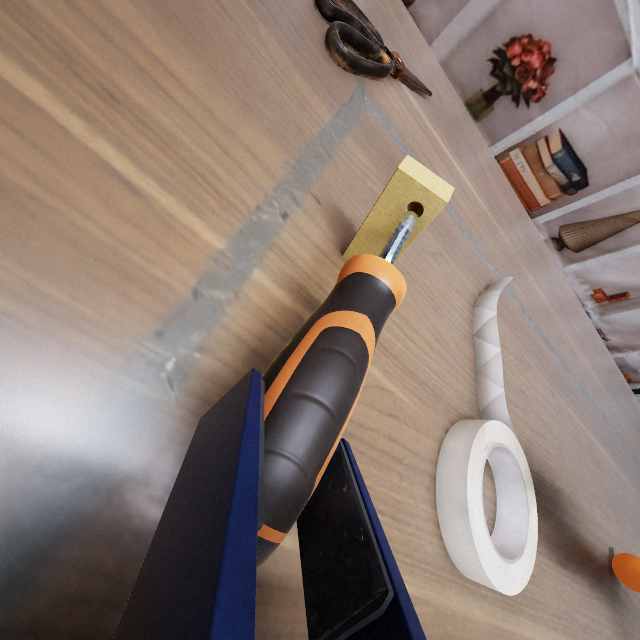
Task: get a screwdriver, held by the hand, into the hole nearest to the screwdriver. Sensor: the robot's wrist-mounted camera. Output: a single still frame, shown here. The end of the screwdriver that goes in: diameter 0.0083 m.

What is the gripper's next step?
Swing the screwdriver's rear end 9° toward the viewer, pivoting on its leading end. Move the screwdriver 2 mm toward the viewer. Then guide it straight in.
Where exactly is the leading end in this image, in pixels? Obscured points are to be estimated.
[410, 217]
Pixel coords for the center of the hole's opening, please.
[414, 210]
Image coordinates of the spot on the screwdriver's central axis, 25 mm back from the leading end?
[393, 246]
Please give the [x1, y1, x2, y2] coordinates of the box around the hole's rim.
[406, 201, 423, 218]
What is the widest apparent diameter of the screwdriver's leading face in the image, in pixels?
15 px
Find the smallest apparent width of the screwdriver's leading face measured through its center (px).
13 px
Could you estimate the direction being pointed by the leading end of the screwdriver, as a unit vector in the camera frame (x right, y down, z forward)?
[0.49, -0.75, 0.44]
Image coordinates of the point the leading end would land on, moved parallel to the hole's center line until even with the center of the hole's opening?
[413, 213]
